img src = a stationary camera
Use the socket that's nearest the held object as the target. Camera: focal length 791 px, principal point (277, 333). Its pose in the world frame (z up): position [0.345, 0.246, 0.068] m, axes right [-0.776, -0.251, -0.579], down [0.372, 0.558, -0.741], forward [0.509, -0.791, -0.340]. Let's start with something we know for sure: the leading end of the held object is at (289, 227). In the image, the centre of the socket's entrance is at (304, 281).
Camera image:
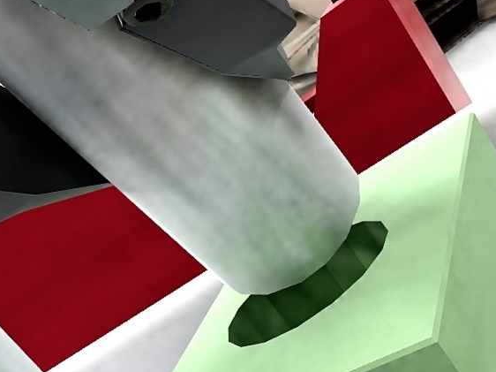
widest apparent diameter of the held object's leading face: 164 px
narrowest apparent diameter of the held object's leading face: 102 px
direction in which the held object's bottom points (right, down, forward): [0.54, 0.49, 0.69]
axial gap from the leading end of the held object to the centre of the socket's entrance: 7 mm
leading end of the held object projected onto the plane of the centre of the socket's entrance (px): (309, 255)
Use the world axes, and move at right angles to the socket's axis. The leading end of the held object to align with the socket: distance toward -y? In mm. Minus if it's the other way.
-13
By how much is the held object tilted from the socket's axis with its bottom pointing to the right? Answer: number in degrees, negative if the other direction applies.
5.4
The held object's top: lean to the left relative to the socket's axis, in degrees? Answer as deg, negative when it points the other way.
5.4
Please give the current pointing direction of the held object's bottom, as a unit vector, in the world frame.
[0.11, -0.41, -0.91]
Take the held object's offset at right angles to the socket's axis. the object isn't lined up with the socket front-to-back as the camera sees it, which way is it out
back, away from the camera
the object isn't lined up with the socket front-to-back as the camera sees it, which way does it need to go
forward, toward the camera
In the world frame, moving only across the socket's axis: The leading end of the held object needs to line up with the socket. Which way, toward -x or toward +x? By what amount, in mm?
-x, 2 mm
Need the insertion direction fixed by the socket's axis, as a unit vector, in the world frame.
[0.00, 0.00, -1.00]
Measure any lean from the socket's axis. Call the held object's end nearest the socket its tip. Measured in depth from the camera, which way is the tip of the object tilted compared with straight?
Away from the camera
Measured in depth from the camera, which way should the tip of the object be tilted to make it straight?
Toward the camera
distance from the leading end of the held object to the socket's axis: 13 mm
